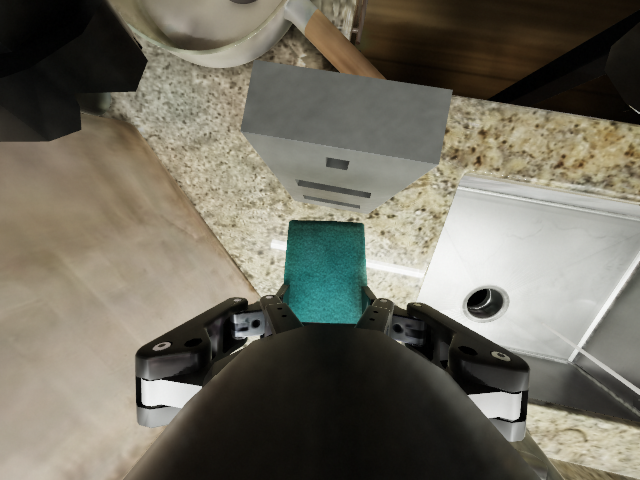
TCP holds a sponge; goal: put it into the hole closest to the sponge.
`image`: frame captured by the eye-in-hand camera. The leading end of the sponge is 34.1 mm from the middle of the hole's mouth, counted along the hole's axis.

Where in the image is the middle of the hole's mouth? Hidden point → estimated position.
(333, 189)
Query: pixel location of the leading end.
(327, 223)
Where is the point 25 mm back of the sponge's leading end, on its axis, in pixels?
(326, 248)
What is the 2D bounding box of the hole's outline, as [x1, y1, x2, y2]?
[295, 179, 370, 198]
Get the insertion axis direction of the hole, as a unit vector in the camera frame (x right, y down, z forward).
[0.19, -0.98, 0.01]
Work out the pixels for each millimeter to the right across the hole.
1.0
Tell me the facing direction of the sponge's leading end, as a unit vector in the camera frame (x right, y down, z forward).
[0.02, -0.96, 0.26]
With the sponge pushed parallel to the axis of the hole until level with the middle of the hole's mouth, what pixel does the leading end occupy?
(333, 189)
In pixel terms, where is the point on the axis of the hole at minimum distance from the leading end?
(327, 223)
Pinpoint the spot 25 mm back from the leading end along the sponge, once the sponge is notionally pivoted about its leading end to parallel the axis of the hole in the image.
(322, 248)
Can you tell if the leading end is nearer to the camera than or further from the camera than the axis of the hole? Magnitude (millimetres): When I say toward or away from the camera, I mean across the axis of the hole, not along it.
Hard to tell from this view: probably between 10.0 mm nearer and 5.0 mm further. I'd look again from closer, or from another side.
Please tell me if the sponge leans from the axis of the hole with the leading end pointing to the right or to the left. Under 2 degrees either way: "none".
Left
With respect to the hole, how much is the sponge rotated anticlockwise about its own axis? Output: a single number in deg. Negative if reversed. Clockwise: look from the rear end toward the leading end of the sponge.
0
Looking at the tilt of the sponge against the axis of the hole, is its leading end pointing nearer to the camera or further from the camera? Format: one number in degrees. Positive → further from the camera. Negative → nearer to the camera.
+15
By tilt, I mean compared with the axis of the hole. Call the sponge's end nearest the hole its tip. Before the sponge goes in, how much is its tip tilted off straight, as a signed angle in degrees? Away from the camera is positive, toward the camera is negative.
+15°
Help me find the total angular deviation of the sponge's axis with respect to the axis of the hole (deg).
17 degrees
